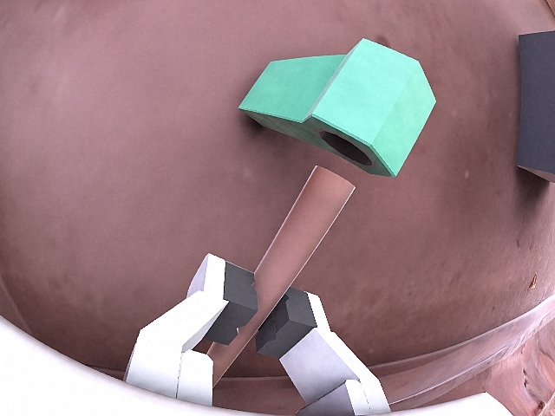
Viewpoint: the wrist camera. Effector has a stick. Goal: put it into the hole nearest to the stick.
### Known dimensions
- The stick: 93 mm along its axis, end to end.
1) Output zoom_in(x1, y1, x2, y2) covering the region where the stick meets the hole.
zoom_in(210, 100, 430, 320)
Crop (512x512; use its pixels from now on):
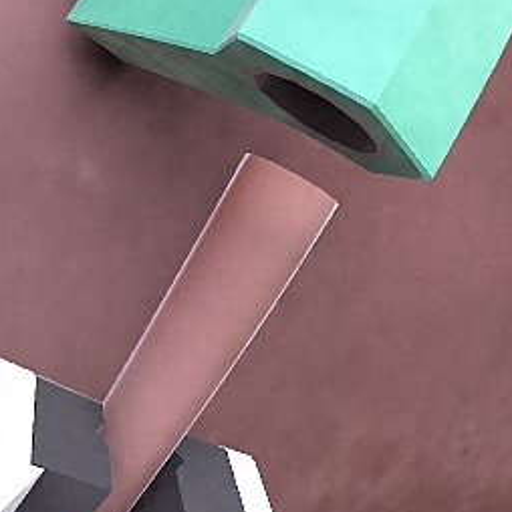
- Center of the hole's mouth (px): (314, 113)
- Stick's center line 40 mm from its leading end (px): (124, 467)
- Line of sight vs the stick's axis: 84°
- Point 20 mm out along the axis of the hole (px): (225, 254)
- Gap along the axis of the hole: 8.5 mm
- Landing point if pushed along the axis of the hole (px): (330, 117)

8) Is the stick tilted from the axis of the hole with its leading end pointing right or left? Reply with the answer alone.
Left

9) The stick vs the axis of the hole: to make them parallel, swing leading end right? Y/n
Yes
